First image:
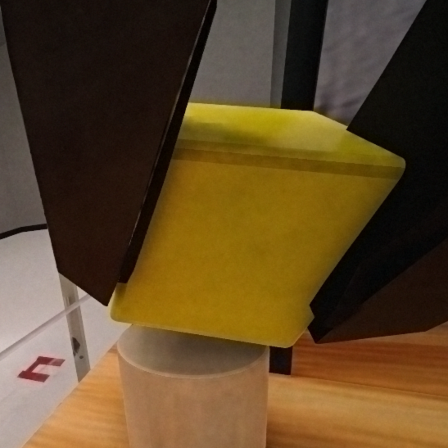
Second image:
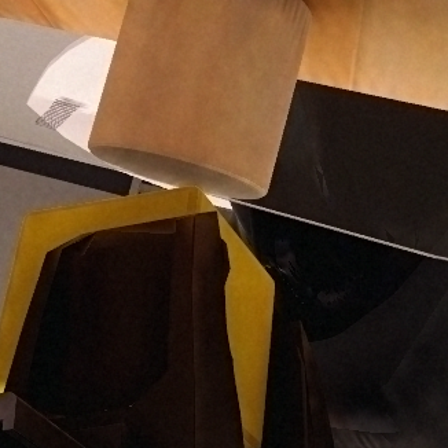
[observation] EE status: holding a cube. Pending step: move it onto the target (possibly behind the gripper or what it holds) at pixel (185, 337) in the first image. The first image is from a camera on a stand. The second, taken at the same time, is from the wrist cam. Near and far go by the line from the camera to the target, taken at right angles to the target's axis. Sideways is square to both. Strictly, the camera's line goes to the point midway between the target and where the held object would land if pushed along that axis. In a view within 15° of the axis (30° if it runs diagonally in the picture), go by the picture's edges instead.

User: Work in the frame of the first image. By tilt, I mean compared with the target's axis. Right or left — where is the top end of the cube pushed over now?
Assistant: It is pushed over to the right.
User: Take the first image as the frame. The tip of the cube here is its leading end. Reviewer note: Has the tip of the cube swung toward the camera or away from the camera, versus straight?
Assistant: The tip has swung 17° away from the camera.
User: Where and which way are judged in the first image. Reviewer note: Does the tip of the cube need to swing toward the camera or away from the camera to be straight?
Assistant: The tip needs to swing 17° toward the camera.
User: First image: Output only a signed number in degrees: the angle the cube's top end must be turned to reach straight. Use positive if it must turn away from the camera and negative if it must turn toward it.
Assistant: 17
